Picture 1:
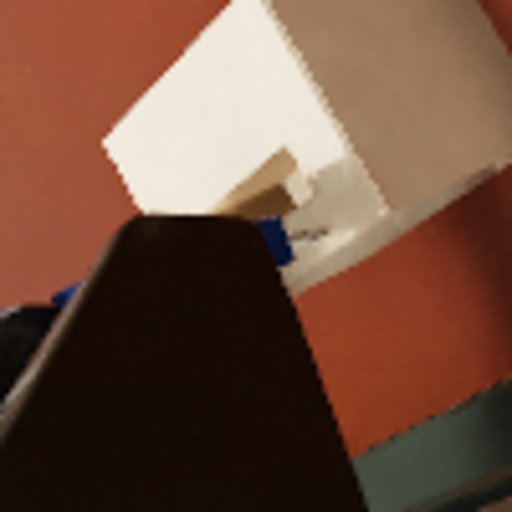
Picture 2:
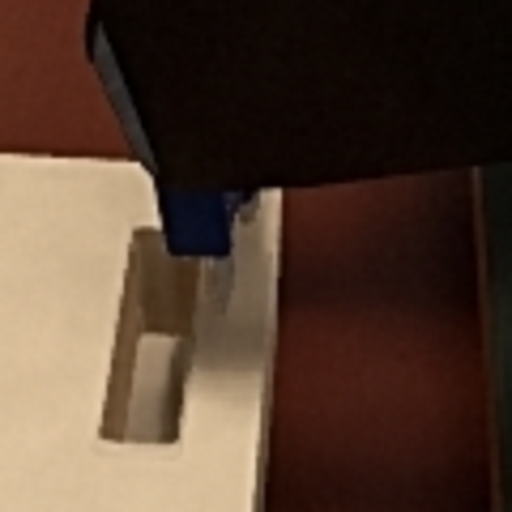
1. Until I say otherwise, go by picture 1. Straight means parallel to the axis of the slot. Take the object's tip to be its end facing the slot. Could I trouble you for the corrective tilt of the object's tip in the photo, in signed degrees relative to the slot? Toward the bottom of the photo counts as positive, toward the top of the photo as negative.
-8°
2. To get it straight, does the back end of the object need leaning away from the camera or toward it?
Away from the camera
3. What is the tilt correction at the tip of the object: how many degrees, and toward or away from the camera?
6° toward the camera
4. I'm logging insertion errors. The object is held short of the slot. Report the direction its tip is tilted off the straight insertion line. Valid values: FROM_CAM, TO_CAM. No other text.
FROM_CAM
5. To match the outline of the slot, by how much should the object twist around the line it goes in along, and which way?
Anticlockwise, 7°.
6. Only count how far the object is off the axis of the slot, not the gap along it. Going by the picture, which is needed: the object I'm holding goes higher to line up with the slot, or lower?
higher
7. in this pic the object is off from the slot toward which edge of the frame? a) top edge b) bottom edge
b
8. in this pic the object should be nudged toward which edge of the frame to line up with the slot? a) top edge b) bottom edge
a
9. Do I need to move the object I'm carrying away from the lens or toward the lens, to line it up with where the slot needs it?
I need to move it away from the lens.
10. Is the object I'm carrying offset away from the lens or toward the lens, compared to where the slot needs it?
It's offset toward the lens.
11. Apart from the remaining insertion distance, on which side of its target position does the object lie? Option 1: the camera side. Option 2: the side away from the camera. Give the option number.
1
